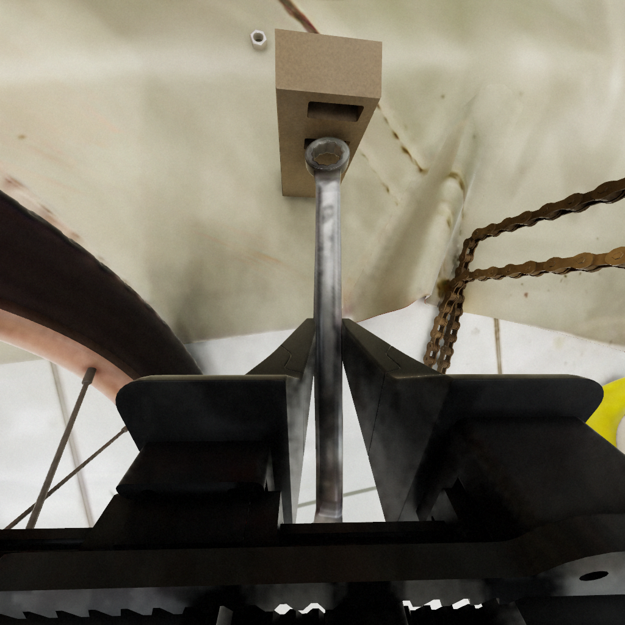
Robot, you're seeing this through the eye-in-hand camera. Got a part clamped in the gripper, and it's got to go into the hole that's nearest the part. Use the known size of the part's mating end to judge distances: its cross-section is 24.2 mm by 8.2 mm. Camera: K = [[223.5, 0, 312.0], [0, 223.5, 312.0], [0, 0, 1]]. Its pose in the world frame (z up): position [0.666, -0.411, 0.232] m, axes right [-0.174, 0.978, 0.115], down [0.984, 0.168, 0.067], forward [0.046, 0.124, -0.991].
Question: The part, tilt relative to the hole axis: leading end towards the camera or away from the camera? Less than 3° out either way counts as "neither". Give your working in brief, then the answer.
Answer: Leading end at [326, 142]
50 mm back along its center line: [327, 229]
If it were straight, that would be at [326, 234]
The difference has a component of 3.9 px towards the camera
At about 0.53 px/mm, that's 3.9 / 0.53 = 7.4 mm
Its rear end leans asin(7.4 / 50) = 9° that way, so its leading end points away from the camera
Answer: Away

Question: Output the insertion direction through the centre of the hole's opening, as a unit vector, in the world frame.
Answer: [-0.98, -0.18, 0.00]

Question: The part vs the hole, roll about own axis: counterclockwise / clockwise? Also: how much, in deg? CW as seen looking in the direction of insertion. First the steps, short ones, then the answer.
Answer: Across its leading end, its midline runs from [315, 142] to [338, 141]
Matched to the hole, that would run from [315, 140] to [338, 143]
So it's rolled about 11° counterclockwise
Answer: Counterclockwise, 11°

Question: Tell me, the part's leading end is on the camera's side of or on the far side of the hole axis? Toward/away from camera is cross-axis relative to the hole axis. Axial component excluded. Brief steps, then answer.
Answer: Leading end at [326, 142], hole at [326, 145]
Gap along the axis ≈ 0.9 mm
Pushed straight in, it lands at [326, 140]
Its miss has a component of 5.3 px towards the camera
Scale that way ≈ 1.23 px/mm
Offset = 5.3 / 1.23 = 4.3 mm
Answer: Camera's side

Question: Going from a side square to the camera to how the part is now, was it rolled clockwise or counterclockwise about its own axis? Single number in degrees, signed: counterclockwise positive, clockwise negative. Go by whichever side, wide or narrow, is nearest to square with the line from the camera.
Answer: 1

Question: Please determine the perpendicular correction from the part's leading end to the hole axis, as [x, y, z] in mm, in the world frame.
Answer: [-0.1, 0.6, -4.2]

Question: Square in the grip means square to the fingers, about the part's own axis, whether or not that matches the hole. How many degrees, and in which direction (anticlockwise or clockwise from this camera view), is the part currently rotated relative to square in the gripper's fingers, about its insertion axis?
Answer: 6°, anticlockwise

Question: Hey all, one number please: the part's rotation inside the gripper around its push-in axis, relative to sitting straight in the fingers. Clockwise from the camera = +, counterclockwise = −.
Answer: -6°

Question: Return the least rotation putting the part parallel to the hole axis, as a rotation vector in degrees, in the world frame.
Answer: [-1, 8, 1]

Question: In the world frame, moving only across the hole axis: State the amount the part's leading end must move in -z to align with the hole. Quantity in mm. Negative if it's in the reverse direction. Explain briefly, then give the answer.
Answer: Move right ≈ -0.2 mm, along [-0.17, 0.97, 0.18]
Move away from the camera ≈ 4.3 mm, along [-0.03, 0.17, -0.98]
z: -0.2 × 0.18 + 4.3 × -0.98 = -4.2 mm
Answer: 4.2

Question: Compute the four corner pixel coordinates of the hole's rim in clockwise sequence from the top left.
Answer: [304, 137], [350, 141], [346, 152], [303, 149]

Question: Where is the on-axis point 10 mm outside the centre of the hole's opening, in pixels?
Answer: [326, 163]

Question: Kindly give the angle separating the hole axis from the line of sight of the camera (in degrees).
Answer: 57°

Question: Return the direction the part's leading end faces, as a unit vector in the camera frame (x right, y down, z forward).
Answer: [0.00, -1.00, 0.08]
